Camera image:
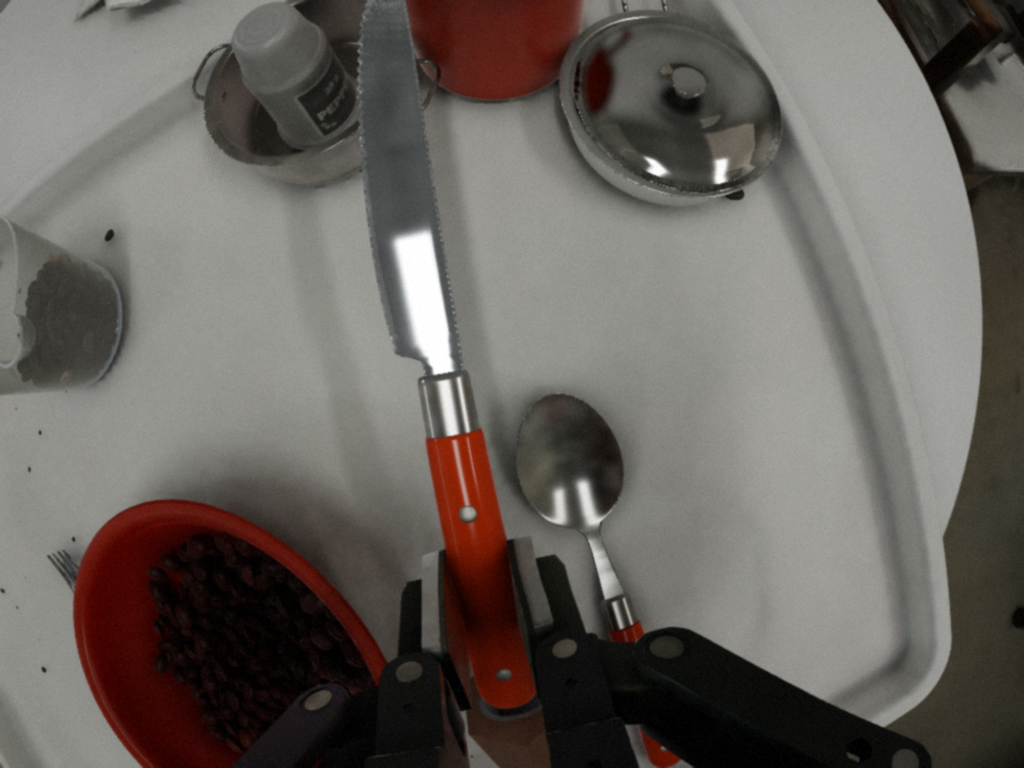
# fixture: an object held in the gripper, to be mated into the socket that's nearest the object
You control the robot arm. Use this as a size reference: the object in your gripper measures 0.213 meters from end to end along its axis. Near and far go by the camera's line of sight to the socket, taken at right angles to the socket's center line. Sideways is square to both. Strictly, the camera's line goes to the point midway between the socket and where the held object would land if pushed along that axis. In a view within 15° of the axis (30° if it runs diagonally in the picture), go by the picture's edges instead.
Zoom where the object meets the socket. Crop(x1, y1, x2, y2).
crop(370, 398, 740, 768)
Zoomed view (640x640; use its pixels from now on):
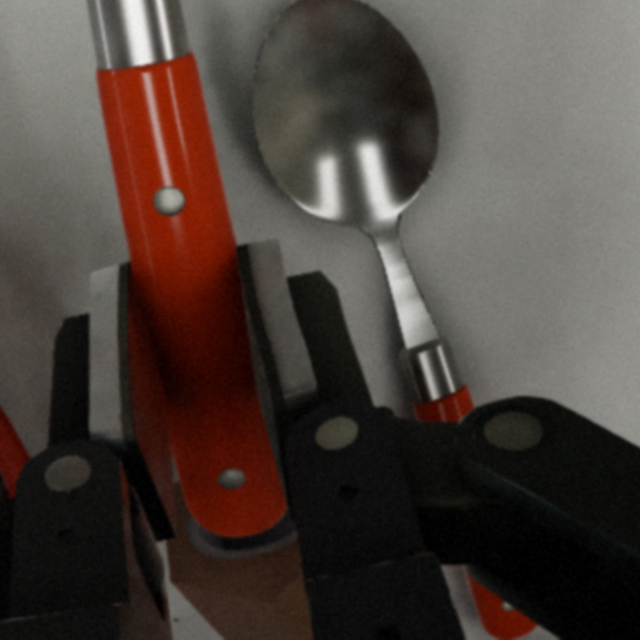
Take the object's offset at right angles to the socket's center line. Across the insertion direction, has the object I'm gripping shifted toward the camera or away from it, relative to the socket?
It has shifted toward the camera.
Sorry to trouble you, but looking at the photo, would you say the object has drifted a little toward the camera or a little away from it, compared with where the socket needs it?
toward
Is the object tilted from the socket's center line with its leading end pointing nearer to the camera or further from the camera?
Nearer
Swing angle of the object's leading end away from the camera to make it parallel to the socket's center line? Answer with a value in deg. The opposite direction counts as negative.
12
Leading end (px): (246, 527)
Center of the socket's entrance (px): (253, 511)
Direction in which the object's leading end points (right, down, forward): [0.17, 0.98, 0.14]
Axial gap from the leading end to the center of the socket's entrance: 12 mm
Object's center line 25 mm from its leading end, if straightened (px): (198, 454)
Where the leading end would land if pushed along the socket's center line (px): (265, 554)
